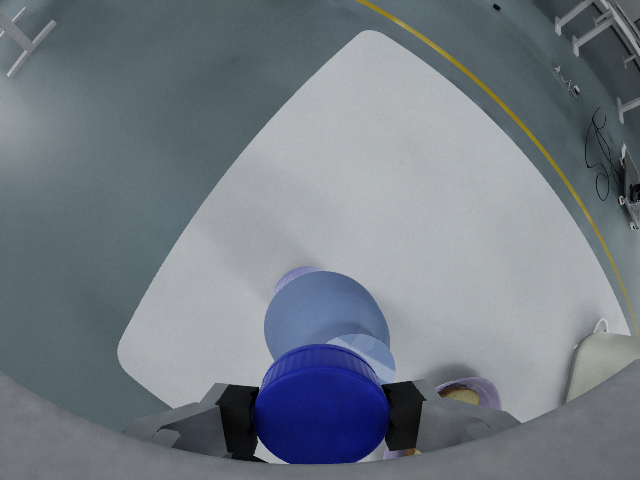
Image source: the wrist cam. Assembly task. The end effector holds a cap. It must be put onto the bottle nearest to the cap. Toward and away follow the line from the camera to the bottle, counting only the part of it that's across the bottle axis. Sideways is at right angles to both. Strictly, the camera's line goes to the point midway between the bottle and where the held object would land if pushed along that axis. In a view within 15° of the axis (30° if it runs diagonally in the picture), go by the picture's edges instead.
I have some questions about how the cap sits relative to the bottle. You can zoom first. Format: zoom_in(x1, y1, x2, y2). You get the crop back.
zoom_in(160, 220, 420, 480)
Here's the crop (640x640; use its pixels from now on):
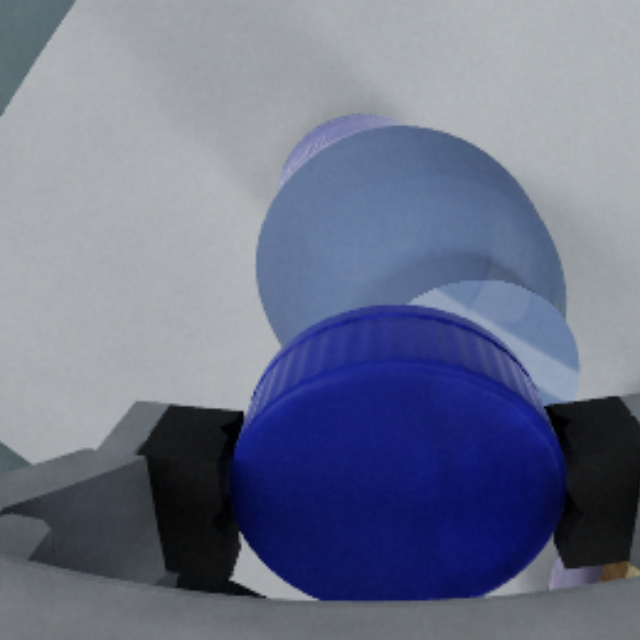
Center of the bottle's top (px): (475, 384)
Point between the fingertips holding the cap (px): (395, 451)
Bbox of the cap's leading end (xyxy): [251, 303, 540, 542]
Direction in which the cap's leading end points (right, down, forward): [-0.01, 0.04, 1.00]
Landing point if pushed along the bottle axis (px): (386, 408)
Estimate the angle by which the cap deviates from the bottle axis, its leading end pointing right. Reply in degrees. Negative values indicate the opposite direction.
8
